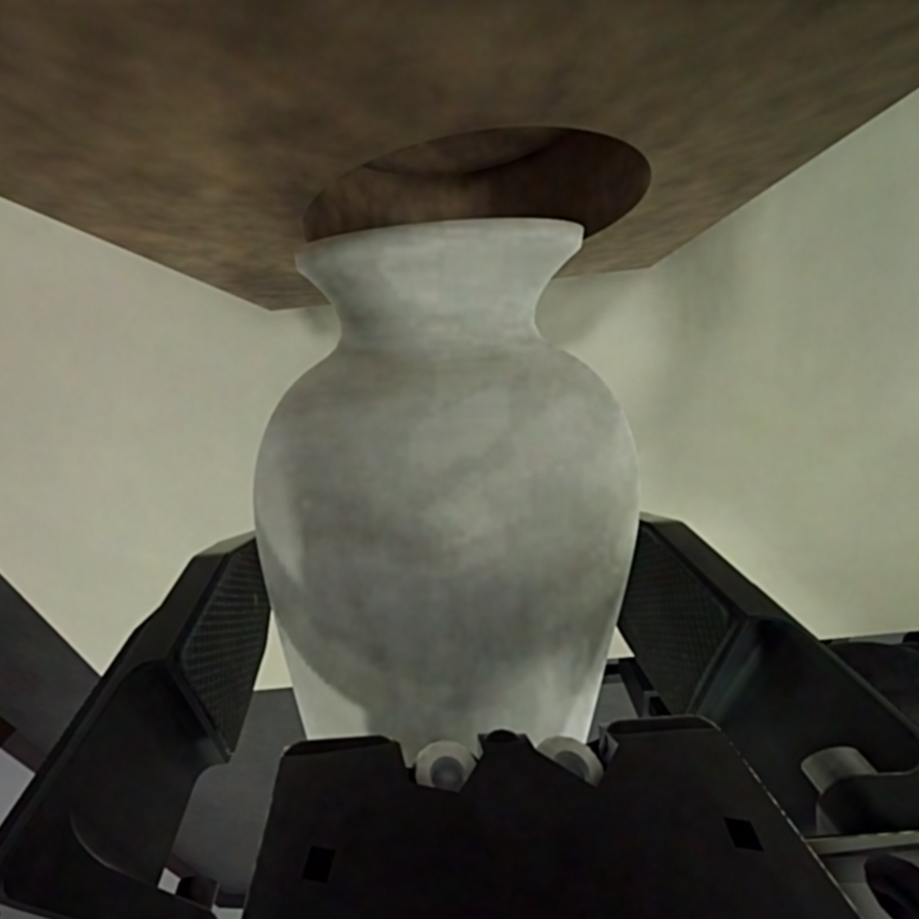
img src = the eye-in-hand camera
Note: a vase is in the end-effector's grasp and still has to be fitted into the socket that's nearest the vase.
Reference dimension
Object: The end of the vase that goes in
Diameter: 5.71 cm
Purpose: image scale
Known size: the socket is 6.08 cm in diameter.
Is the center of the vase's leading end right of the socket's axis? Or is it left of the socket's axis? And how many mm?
left, 5.6 mm

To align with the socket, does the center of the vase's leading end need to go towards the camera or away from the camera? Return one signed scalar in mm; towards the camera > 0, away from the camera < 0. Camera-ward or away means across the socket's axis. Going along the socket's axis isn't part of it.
-12.6

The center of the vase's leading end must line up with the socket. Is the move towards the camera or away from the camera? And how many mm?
away, 12.6 mm

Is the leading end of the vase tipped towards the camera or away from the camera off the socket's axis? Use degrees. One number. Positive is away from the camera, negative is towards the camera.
-10

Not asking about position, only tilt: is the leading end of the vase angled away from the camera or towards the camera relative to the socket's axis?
towards

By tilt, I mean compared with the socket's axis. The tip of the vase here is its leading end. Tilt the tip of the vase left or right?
Left

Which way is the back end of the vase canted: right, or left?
It's canted left.

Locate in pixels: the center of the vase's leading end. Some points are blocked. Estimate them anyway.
(434, 247)

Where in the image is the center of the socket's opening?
(465, 227)

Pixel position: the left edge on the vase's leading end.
(301, 258)

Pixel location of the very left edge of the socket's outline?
(311, 247)

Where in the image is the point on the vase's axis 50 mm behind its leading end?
(440, 514)

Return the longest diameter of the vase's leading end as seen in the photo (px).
291 px

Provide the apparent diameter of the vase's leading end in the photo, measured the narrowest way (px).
38 px

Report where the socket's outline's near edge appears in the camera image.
(471, 128)

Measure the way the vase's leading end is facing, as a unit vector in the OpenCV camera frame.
[-0.06, -0.88, -0.47]

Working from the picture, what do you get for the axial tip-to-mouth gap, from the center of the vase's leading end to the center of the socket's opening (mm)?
6.3 mm

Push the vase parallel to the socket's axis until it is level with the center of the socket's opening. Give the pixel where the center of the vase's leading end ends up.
(431, 202)
